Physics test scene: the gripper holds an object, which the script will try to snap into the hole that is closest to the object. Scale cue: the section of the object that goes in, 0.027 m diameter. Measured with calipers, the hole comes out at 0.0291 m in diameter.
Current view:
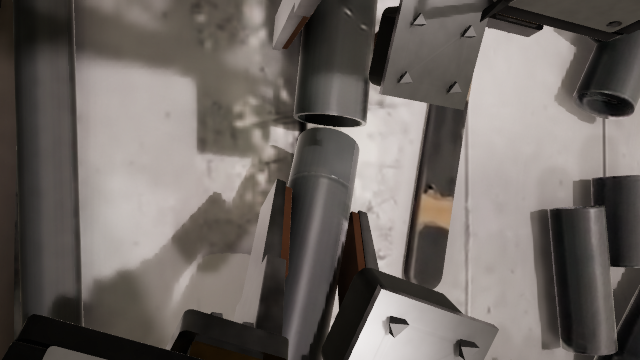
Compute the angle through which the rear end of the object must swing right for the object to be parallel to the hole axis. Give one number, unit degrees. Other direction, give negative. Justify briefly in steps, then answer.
Leading end at [328, 146]
50 mm back along its center line: [304, 253]
If it were straight, that would be at [316, 263]
The difference has a component of 12.3 px left
At about 2.5 px/mm, that's 12.3 / 2.5 = 4.9 mm
Its rear end leans asin(4.9 / 50) = 6° that way, so its leading end points right
Answer: 6

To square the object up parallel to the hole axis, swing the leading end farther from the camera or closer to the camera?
closer

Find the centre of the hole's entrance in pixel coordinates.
[329, 119]

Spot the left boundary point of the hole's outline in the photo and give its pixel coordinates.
[297, 116]

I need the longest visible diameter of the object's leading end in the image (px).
63

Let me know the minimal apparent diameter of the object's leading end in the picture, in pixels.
35

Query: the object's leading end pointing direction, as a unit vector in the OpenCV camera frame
[0.19, -0.84, 0.50]

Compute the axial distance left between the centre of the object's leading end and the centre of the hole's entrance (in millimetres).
13.5

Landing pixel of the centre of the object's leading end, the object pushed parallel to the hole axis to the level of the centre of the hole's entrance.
[331, 115]
